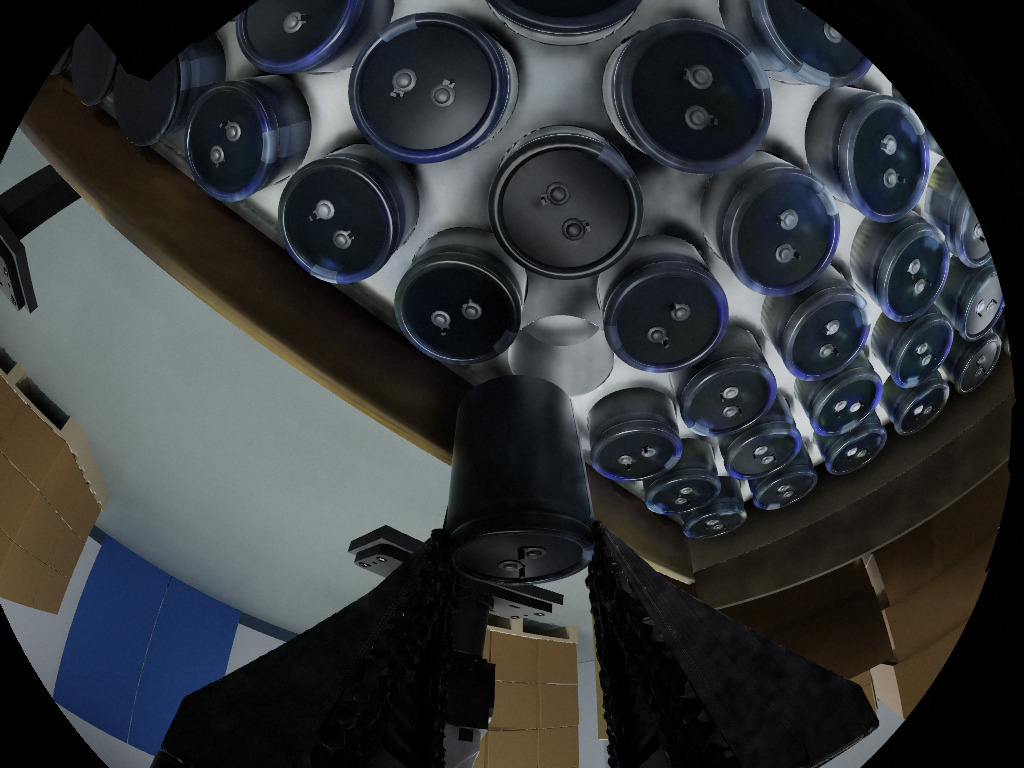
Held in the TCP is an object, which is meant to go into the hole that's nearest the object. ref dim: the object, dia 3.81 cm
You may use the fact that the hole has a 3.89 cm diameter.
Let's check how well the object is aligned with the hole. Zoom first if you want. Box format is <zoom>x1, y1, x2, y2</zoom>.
<zoom>280, 240, 700, 660</zoom>
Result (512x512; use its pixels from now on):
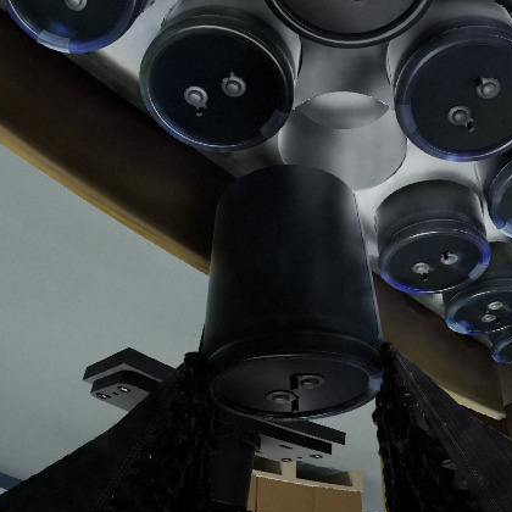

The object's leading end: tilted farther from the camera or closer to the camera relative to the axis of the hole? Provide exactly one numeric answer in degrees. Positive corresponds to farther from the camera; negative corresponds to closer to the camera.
2

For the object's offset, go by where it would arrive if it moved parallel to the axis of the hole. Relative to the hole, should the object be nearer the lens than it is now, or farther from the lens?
Nearer

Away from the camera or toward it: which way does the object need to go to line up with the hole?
toward

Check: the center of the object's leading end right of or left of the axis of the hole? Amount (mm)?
left, 14.3 mm

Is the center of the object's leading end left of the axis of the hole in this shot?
yes

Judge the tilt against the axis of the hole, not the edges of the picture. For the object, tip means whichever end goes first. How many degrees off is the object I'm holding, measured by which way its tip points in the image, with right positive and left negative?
-7°

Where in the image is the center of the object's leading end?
(287, 216)

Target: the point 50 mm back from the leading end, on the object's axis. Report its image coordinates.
(295, 393)

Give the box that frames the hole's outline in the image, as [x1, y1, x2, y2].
[279, 93, 406, 191]

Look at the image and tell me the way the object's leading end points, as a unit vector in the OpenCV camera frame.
[-0.02, -0.66, 0.75]

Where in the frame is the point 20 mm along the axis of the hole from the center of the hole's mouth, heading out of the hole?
(342, 193)

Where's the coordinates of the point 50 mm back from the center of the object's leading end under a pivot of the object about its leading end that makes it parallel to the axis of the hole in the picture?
(263, 395)

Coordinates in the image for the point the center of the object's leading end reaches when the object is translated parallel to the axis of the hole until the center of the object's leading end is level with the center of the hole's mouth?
(296, 149)

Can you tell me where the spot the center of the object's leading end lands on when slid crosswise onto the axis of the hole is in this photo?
(341, 214)
